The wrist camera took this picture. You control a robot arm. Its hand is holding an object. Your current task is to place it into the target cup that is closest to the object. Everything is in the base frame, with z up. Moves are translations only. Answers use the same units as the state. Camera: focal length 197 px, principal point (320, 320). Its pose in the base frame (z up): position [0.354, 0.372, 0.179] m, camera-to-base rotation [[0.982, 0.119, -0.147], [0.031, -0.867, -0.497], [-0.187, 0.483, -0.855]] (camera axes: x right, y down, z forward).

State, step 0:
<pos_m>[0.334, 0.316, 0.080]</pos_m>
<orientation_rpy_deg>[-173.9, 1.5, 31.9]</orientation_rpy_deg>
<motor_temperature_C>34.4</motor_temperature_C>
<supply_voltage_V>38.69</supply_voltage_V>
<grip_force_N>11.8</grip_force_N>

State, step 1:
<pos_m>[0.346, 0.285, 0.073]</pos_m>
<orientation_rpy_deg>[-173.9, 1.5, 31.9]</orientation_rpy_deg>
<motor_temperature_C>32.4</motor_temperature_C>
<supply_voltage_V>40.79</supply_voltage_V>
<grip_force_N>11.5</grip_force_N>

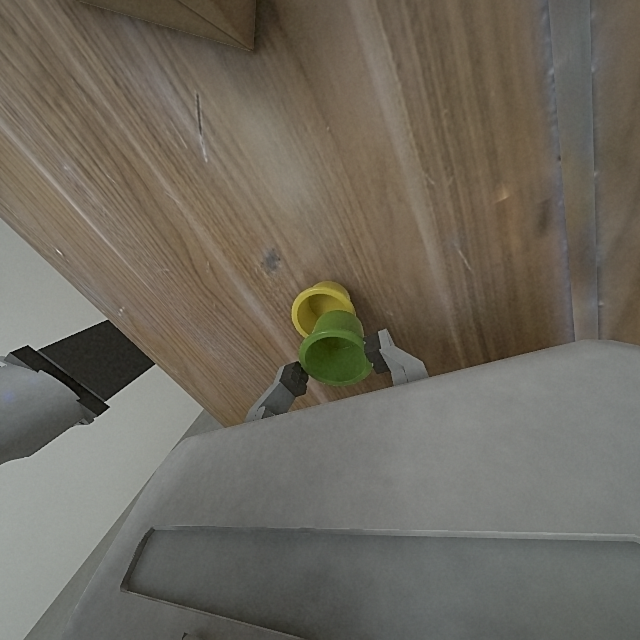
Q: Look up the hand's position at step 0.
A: [0.334, 0.316, 0.080]
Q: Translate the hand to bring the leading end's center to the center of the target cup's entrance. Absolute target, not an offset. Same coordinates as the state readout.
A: [0.331, 0.292, 0.069]
